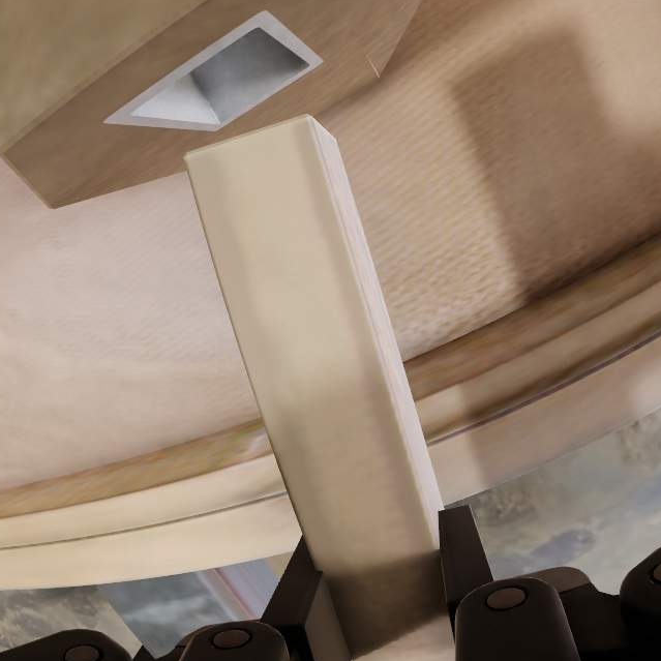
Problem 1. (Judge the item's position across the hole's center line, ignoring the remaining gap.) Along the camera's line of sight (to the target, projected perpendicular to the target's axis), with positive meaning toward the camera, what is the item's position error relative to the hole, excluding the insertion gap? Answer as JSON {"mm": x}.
{"mm": -3}

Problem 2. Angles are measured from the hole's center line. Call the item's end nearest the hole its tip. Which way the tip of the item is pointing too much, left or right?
It points too much to the right.

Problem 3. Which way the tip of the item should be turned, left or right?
It should be turned to the left.

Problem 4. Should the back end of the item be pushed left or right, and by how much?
Right, 14°
